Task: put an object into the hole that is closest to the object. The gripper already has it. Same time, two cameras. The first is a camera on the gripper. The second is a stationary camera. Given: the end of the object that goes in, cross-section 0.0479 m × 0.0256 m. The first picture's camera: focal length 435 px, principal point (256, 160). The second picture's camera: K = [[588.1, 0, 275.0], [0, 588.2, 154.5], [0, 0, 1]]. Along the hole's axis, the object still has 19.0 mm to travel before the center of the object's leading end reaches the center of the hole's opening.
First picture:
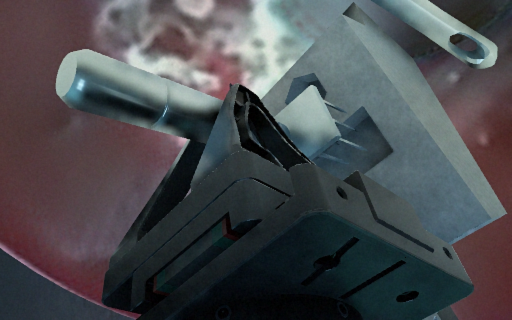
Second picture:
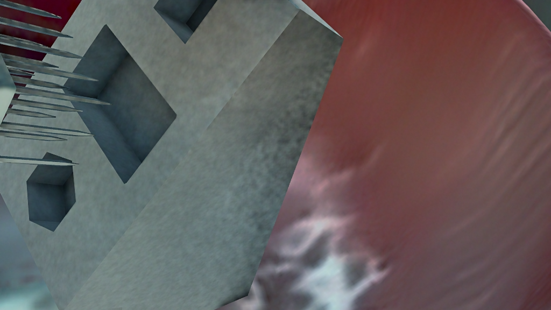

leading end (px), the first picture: (322, 157)
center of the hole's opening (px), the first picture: (341, 157)
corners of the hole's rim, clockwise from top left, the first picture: (297, 162), (362, 105), (394, 151), (322, 205)
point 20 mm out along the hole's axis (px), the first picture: (321, 156)
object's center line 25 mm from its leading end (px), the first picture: (293, 147)
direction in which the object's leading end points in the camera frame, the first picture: [0.68, 0.18, 0.71]
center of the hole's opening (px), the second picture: (114, 100)
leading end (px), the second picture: (70, 88)
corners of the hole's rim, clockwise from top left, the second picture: (105, 23), (177, 115), (124, 185), (61, 88)
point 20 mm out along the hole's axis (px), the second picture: (67, 87)
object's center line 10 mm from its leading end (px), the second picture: (40, 83)
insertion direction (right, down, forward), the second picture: [0.54, 0.14, 0.83]
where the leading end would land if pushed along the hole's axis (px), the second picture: (115, 101)
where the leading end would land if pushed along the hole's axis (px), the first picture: (341, 157)
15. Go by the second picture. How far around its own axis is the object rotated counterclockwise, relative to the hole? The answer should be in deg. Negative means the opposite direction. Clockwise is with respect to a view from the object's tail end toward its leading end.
-1
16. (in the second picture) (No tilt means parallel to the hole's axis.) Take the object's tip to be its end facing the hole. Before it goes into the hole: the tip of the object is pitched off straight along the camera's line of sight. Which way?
Toward the lens
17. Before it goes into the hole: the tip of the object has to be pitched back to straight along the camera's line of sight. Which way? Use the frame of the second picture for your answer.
Away from the lens
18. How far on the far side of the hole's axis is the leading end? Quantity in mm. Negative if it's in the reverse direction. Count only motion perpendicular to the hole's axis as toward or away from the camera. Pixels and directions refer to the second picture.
-0.3
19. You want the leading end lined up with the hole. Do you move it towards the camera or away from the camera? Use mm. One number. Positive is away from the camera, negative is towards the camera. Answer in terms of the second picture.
0.3
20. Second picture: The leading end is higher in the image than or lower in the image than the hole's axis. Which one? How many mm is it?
0.1 mm lower
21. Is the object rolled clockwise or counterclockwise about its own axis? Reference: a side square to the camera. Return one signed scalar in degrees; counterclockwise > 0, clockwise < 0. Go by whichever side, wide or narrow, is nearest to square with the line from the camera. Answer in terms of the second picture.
-33
